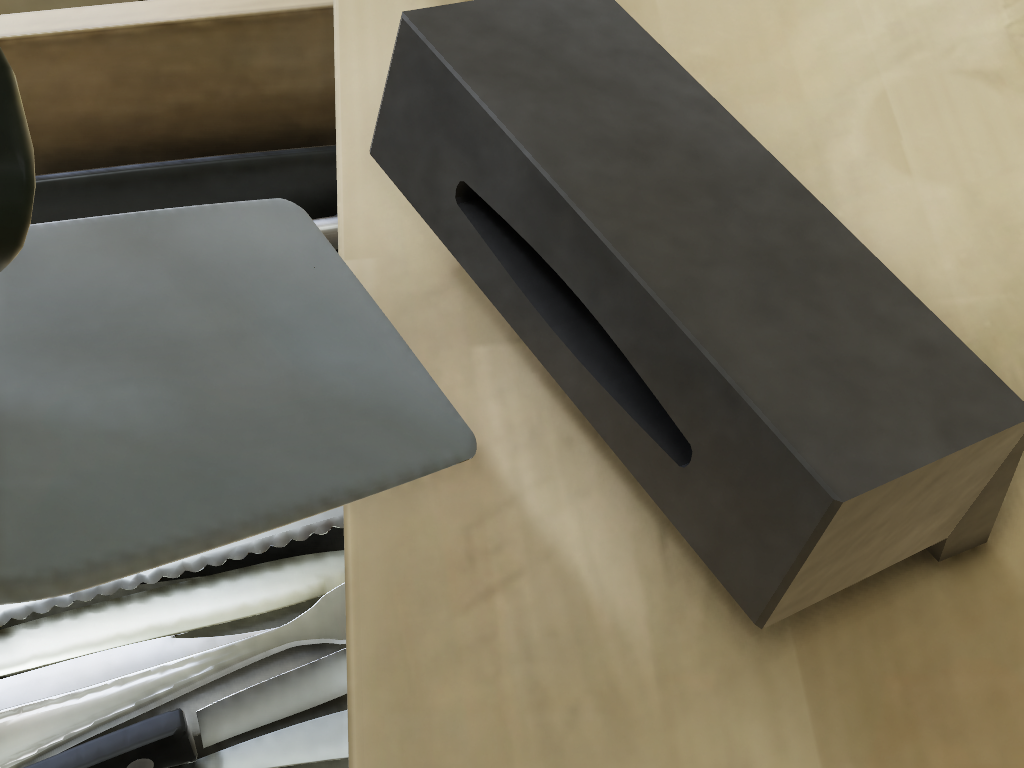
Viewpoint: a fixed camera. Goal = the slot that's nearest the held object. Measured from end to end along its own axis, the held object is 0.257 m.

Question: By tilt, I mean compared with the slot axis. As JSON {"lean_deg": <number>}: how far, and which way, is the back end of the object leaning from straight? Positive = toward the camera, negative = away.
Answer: {"lean_deg": 2.9}
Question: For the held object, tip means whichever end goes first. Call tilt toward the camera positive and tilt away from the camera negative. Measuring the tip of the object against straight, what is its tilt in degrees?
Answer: -2.9°
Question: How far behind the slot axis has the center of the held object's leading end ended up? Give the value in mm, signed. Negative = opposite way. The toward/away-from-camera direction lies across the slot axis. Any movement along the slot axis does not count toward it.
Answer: 4.5
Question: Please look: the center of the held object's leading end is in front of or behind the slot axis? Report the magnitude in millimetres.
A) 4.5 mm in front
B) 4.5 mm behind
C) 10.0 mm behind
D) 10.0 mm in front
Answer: B
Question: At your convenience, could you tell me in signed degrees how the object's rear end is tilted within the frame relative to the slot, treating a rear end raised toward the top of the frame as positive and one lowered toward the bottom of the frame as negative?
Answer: +2.5°
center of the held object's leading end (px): (385, 315)
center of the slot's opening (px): (566, 315)
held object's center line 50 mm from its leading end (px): (44, 393)
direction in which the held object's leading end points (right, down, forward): [0.78, -0.22, 0.59]
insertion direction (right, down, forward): [0.80, -0.26, 0.54]
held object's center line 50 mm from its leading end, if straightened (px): (43, 413)
